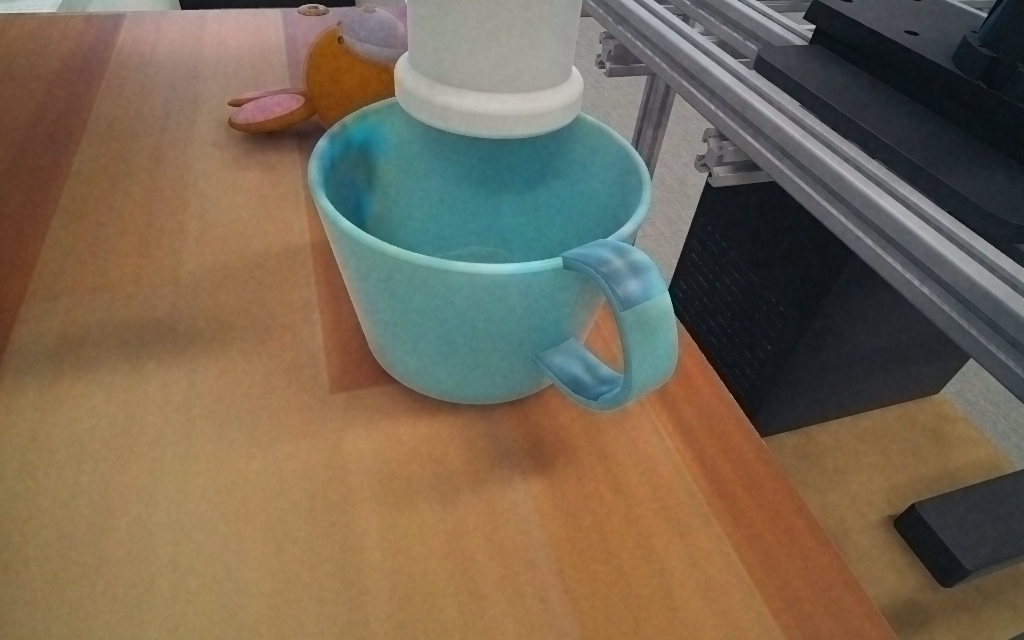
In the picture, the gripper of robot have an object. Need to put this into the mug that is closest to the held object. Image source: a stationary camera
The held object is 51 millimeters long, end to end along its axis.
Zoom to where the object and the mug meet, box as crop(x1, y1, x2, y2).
crop(170, 0, 740, 570)
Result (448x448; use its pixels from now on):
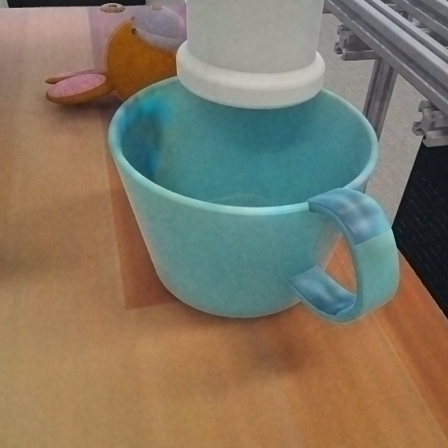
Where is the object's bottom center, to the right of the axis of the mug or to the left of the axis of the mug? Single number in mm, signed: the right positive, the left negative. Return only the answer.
0.2
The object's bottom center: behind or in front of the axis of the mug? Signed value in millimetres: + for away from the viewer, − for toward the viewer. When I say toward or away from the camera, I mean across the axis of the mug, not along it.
0.0
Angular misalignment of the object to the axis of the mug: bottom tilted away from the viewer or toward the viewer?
Toward
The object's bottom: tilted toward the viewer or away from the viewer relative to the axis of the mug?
Toward
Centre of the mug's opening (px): (246, 126)
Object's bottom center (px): (250, 78)
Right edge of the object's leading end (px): (321, 84)
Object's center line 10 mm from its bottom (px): (253, 27)
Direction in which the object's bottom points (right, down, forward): [-0.09, 0.74, 0.66]
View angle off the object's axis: 68°
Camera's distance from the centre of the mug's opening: 10.8 cm
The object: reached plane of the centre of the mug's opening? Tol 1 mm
No
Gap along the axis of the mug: 10.9 mm
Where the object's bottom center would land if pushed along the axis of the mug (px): (247, 126)
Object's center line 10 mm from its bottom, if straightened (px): (253, 27)
